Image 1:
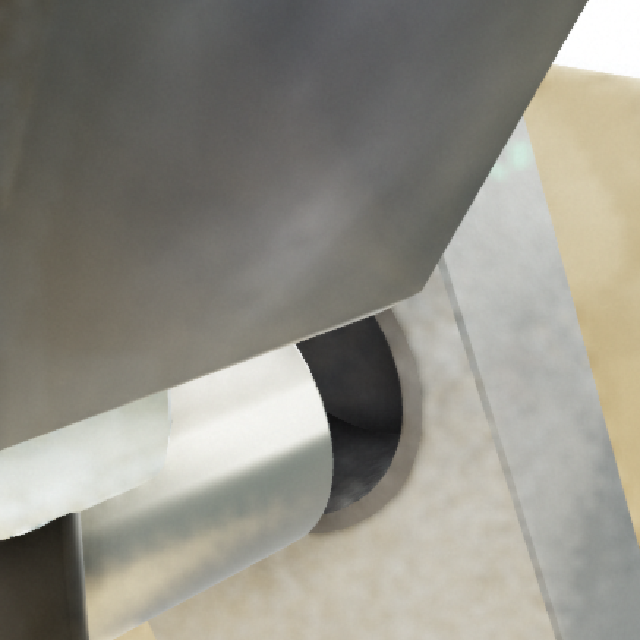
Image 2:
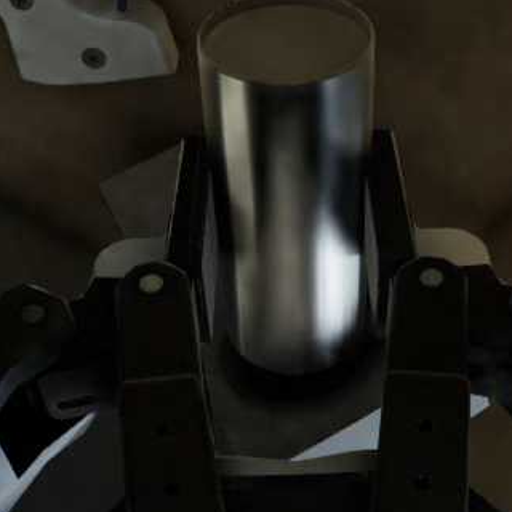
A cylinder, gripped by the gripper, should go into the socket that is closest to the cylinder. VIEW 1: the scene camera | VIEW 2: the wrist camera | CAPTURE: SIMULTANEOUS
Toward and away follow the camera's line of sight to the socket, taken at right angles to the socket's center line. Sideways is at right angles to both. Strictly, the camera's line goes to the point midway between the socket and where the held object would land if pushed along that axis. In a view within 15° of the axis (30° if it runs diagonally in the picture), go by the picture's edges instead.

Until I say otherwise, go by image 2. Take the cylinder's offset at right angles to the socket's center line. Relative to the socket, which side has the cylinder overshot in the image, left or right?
Right
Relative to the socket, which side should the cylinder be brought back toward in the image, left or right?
Left
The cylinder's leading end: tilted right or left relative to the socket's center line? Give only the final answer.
Left
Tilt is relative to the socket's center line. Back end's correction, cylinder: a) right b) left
b
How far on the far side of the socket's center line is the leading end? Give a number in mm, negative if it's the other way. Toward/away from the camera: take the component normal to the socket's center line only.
2
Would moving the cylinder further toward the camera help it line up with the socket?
Yes
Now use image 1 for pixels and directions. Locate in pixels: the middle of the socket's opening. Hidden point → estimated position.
(253, 373)
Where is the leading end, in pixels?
(221, 408)
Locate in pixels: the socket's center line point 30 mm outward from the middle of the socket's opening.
(31, 505)
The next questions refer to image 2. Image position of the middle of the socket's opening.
(300, 340)
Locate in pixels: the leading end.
(295, 320)
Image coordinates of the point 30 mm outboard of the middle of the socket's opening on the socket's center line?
(262, 257)
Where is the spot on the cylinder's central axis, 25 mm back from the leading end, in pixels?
(292, 245)
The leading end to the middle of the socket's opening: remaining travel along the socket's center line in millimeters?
5 mm
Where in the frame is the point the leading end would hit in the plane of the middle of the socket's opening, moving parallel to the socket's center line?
(301, 333)
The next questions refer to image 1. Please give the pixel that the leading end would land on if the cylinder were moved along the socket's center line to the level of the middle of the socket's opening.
(251, 390)
